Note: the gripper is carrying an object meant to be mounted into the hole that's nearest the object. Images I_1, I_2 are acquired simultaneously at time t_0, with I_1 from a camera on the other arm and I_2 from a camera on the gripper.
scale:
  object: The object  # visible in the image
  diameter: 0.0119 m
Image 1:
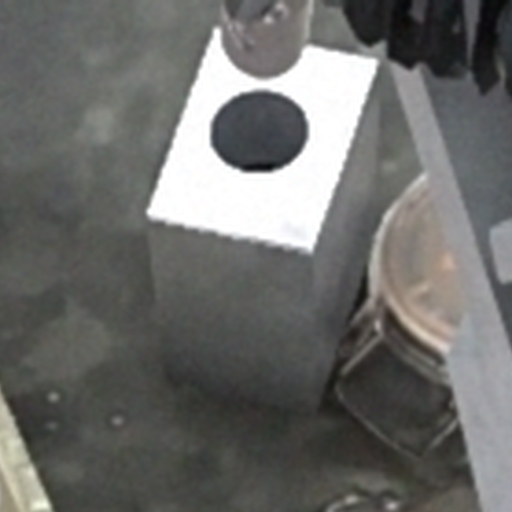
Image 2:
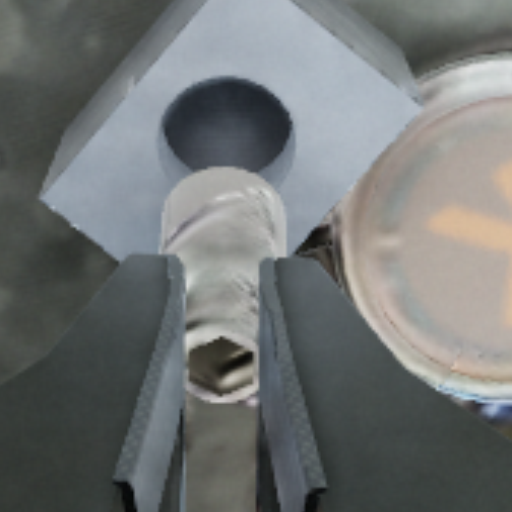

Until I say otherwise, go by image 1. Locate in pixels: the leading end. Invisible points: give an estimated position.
[262, 37]

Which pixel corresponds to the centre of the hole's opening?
[259, 131]

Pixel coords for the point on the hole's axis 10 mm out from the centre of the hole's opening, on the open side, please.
[256, 72]

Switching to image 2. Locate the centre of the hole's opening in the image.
[226, 143]

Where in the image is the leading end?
[223, 216]

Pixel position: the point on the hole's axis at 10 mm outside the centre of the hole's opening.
[225, 166]

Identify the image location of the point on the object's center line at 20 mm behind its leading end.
[221, 334]

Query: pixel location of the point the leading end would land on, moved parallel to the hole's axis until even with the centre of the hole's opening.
[225, 170]

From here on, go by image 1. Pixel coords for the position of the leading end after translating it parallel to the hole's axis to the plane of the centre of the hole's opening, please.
[266, 147]

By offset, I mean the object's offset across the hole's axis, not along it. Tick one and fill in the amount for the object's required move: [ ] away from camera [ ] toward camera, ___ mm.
Away from camera, 2.8 mm

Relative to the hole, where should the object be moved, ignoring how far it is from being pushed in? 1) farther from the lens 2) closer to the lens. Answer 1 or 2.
1

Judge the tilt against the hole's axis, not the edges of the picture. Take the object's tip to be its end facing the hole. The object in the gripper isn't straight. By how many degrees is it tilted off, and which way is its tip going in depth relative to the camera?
15°, tip away from the camera

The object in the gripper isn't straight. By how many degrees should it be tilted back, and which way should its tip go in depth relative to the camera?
15°, tip toward the camera

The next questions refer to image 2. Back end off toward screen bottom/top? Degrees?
Toward screen bottom, 16°

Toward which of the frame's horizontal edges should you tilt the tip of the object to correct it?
Toward the bottom edge
